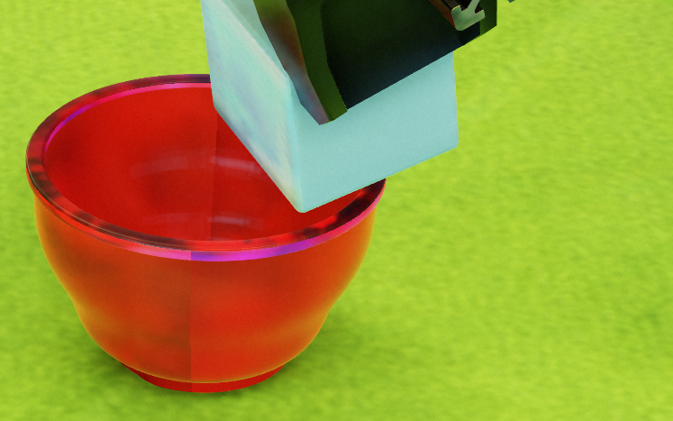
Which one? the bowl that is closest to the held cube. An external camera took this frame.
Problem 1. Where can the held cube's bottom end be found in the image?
x=335, y=129

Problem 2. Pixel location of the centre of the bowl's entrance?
x=206, y=157

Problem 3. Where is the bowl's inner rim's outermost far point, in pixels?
x=212, y=81

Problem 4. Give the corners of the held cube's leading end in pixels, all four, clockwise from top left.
x=211, y=108, x=368, y=43, x=462, y=150, x=300, y=219

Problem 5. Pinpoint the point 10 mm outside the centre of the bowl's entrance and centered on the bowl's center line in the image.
x=208, y=89

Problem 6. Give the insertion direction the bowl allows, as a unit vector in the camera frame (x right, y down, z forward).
[-0.02, 0.87, 0.50]

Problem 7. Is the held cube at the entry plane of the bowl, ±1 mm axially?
no

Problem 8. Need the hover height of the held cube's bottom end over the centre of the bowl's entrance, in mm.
9 mm

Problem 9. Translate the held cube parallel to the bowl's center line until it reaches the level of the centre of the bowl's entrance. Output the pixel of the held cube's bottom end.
x=332, y=188

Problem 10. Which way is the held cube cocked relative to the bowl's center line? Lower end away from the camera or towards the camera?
away

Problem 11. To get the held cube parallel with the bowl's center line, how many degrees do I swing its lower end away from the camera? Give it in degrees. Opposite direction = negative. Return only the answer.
-14

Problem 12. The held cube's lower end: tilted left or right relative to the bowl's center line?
right

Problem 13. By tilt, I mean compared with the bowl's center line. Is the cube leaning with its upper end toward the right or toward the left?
Its upper end is leaning toward the left.

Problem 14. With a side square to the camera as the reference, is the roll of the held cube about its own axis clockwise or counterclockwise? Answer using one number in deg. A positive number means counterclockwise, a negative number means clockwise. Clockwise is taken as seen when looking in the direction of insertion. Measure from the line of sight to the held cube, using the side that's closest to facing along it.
25

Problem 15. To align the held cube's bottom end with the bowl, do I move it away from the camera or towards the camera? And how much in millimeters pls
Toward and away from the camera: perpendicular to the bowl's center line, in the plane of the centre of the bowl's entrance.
away, 7 mm

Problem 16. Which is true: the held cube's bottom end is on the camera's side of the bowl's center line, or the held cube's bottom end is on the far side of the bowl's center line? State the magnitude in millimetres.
camera's side, 7 mm

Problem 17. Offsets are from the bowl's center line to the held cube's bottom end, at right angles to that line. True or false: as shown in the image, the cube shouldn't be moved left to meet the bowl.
False
